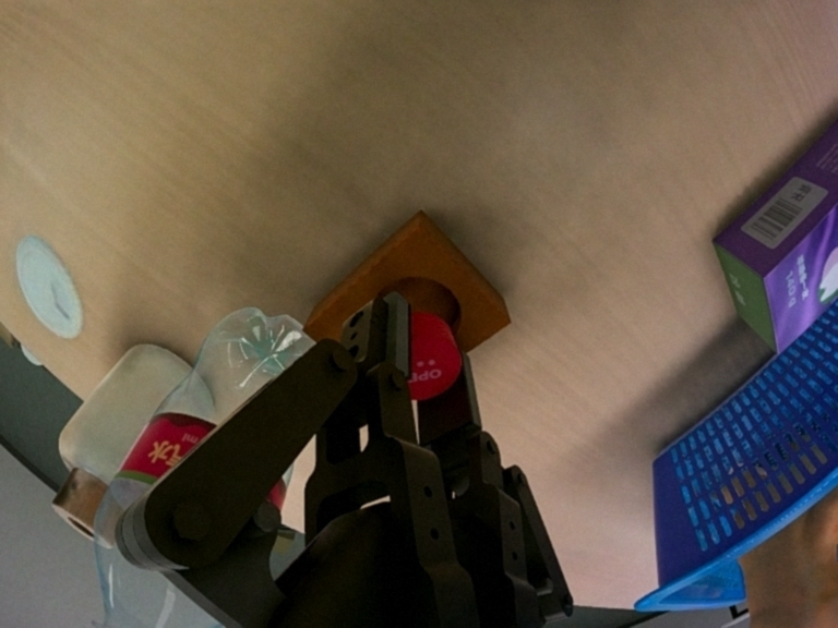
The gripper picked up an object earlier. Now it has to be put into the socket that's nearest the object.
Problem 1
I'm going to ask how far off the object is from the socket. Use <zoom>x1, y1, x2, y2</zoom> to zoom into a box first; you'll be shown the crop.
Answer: <zoom>320, 230, 490, 400</zoom>
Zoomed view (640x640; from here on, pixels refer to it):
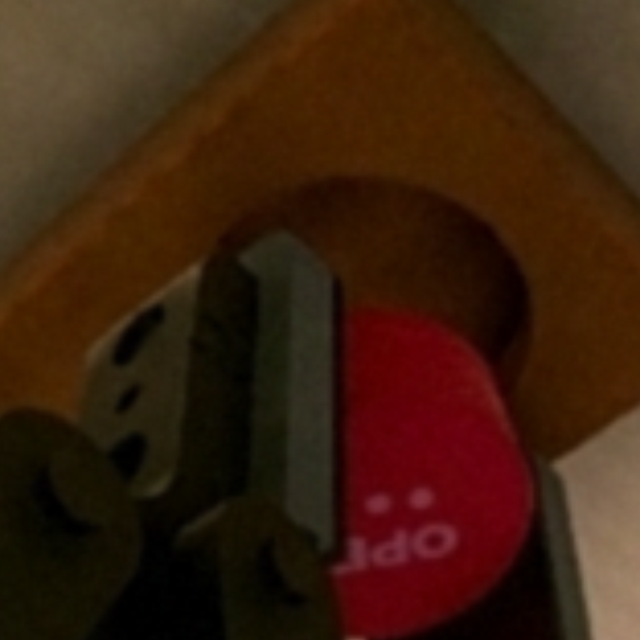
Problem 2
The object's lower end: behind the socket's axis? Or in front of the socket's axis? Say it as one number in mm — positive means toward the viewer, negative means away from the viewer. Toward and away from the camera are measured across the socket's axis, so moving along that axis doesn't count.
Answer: -5.2
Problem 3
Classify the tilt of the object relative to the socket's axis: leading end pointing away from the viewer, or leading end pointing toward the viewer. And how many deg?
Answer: 2 degrees away
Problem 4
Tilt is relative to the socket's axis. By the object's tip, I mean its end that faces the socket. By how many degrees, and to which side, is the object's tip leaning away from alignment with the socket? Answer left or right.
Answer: 13 degrees, left
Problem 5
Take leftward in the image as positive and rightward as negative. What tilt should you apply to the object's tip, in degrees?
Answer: -13°
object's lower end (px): [354, 436]
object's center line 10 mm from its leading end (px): [374, 499]
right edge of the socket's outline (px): [531, 343]
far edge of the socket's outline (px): [350, 464]
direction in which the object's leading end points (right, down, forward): [-0.19, -0.51, 0.84]
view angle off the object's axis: 37 degrees
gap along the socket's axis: 11.3 mm
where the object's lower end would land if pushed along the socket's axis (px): [360, 371]
